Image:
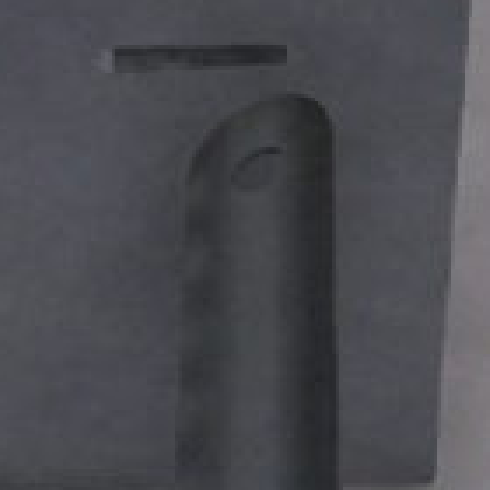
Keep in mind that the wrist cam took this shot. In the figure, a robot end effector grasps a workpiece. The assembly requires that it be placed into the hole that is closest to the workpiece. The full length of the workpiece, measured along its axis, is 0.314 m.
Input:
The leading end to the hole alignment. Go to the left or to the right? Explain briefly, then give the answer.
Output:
Leading end at [260, 105], hole at [199, 59]
Gap along the axis ≈ 2.5 mm
Pushed straight in, it lands at [260, 78]
Its miss has a component of 60.8 px to the right
Scale that way ≈ 15.03 px/mm
Offset = 60.8 / 15.03 = 4.0 mm
So: left

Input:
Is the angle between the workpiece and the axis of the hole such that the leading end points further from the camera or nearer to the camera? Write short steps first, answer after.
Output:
If it were straight, the workpiece would be seen about 45° from end-on
It's seen about 39° from end-on
Its back end leans 45 - 39 = 6° nearer to the camera, so its leading end points further from the camera
So: further

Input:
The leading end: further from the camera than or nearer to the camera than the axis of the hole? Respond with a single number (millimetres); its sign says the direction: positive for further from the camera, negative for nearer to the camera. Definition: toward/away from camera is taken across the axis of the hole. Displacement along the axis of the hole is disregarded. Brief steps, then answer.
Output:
Leading end at [260, 105], hole at [199, 59]
Gap along the axis ≈ 2.5 mm
Pushed straight in, it lands at [260, 78]
Its miss has a component of 19.3 px further from the camera
Scale that way ≈ 10.97 px/mm
Offset = 19.3 / 10.97 = 1.8 mm
So: +1.8
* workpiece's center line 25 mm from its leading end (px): [257, 378]
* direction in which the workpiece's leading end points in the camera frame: [0.04, -0.77, 0.63]
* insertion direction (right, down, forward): [0.02, -0.83, 0.55]
